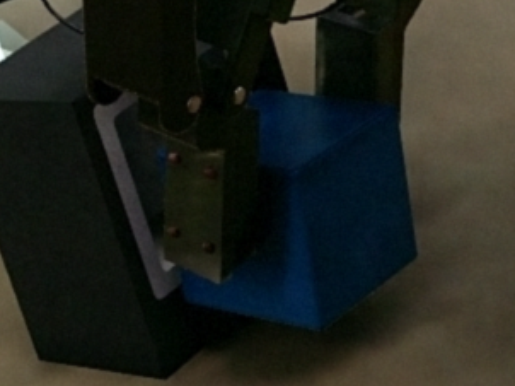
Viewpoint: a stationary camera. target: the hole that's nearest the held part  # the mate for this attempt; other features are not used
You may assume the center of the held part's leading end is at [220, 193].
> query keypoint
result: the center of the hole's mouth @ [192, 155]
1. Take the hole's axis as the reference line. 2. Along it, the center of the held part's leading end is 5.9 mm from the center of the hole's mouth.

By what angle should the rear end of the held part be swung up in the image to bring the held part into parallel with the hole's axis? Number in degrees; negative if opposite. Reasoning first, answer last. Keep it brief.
Leading end at [220, 193]
30 mm back along its center line: [304, 207]
If it were straight, that would be at [301, 199]
The difference has a component of 8.3 px down in the image
At about 3.56 px/mm, that's 8.3 / 3.56 = 2.3 mm
Its rear end leans asin(2.3 / 30) = 4° that way, so its leading end points up in the image
Answer: 4

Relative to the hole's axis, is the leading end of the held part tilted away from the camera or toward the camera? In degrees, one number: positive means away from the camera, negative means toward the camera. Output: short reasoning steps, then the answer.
Leading end at [220, 193]
30 mm back along its center line: [304, 207]
If it were straight, that would be at [301, 199]
The difference has a component of 3.9 px away from the camera
At about 2.26 px/mm, that's 3.9 / 2.26 = 1.7 mm
Its rear end leans asin(1.7 / 30) = 3° that way, so its leading end points toward the camera
Answer: -3

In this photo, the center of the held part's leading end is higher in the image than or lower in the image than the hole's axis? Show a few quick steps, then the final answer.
Leading end at [220, 193], hole at [192, 155]
Gap along the axis ≈ 5.9 mm
Pushed straight in, it lands at [205, 192]
Its miss has a component of 36.0 px down in the image
Scale that way ≈ 3.43 px/mm
Offset = 36.0 / 3.43 = 10.5 mm
Answer: Lower

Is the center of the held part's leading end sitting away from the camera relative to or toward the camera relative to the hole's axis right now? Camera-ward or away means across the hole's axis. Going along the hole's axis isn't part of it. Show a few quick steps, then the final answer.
Leading end at [220, 193], hole at [192, 155]
Gap along the axis ≈ 5.9 mm
Pushed straight in, it lands at [205, 192]
Its miss has a component of 15.3 px away from the camera
Scale that way ≈ 2.29 px/mm
Offset = 15.3 / 2.29 = 6.7 mm
Answer: Away

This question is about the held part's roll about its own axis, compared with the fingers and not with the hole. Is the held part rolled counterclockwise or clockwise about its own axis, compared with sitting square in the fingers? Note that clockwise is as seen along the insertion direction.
Clockwise

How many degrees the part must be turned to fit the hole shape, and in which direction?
5° counterclockwise
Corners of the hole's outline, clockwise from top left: [112, 118], [220, 40], [267, 190], [163, 273]
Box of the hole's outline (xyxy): [112, 40, 267, 273]
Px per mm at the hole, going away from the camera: 2.3
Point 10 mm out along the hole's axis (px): [218, 157]
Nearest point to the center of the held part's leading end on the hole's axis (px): [207, 156]
